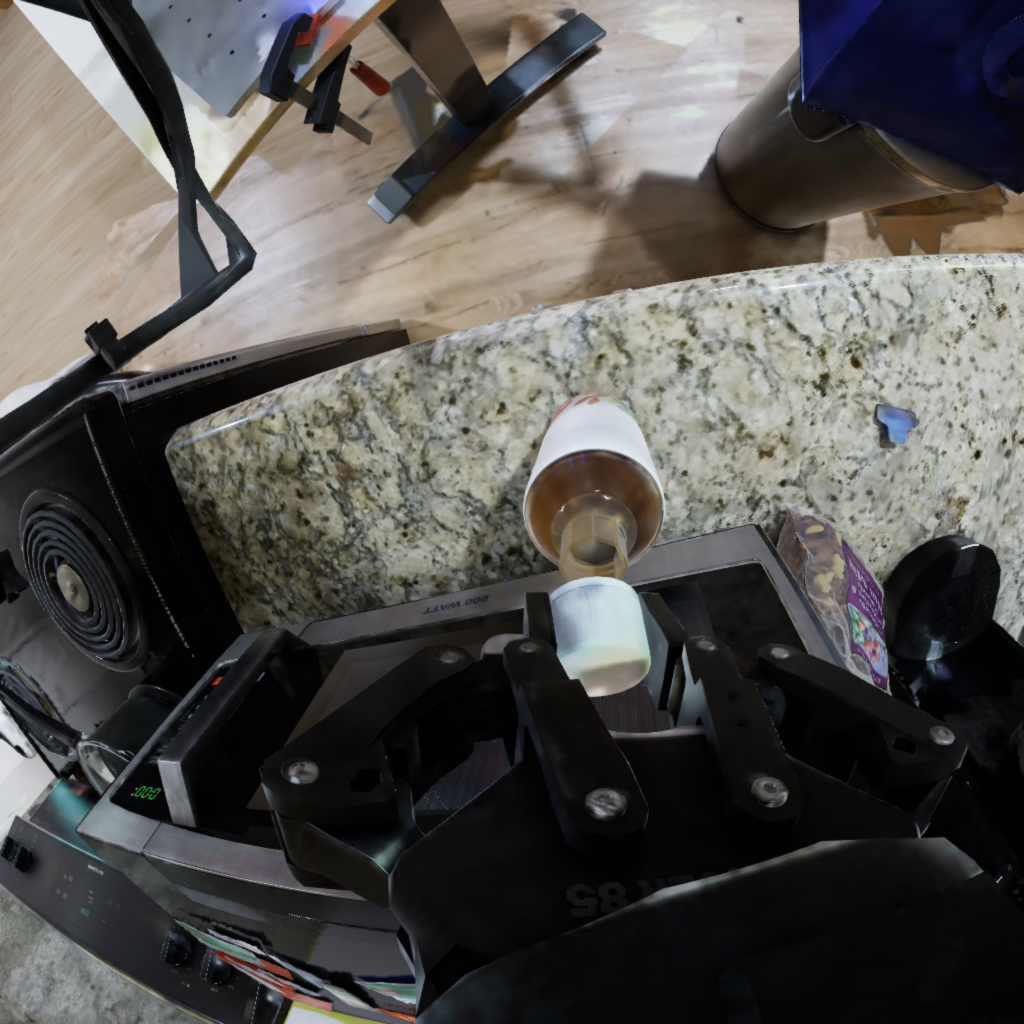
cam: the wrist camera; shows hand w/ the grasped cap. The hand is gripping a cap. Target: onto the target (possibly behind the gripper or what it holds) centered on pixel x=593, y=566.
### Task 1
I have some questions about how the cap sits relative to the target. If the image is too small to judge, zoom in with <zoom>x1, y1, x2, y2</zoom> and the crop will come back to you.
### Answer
<zoom>460, 460, 720, 720</zoom>
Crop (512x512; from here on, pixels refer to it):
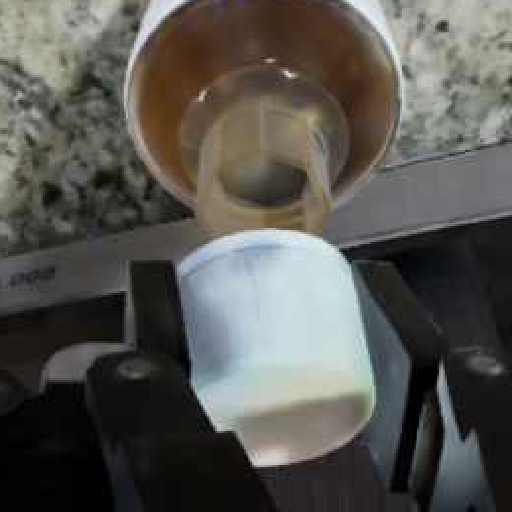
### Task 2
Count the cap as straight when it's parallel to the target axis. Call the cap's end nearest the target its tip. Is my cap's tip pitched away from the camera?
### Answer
No.
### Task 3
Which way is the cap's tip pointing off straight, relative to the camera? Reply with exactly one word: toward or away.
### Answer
toward
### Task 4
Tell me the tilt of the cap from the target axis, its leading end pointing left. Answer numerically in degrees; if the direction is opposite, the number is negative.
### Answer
5
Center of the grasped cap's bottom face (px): (260, 291)
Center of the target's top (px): (262, 209)
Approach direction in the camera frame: [0.14, -0.39, 0.91]
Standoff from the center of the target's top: 27.9 mm
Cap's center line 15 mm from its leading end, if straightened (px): (259, 346)
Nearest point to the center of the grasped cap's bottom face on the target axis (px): (262, 293)
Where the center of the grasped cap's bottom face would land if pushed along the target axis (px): (260, 208)
